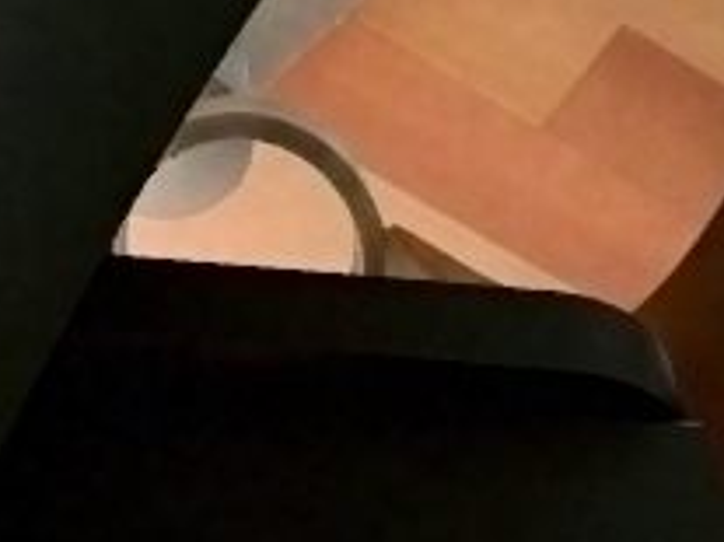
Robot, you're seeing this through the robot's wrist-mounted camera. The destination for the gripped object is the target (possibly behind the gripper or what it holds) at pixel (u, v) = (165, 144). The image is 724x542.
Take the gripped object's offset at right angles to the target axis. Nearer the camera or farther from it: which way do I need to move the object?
Nearer the camera.
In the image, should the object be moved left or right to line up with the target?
Left
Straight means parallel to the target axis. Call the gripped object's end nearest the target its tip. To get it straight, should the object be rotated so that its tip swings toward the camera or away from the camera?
Toward the camera
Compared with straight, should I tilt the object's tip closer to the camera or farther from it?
Closer to the camera.
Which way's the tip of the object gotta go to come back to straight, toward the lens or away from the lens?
Toward
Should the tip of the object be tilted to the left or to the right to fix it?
The tip should be tilted to the left.
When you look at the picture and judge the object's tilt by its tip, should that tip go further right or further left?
The tip should go further left.
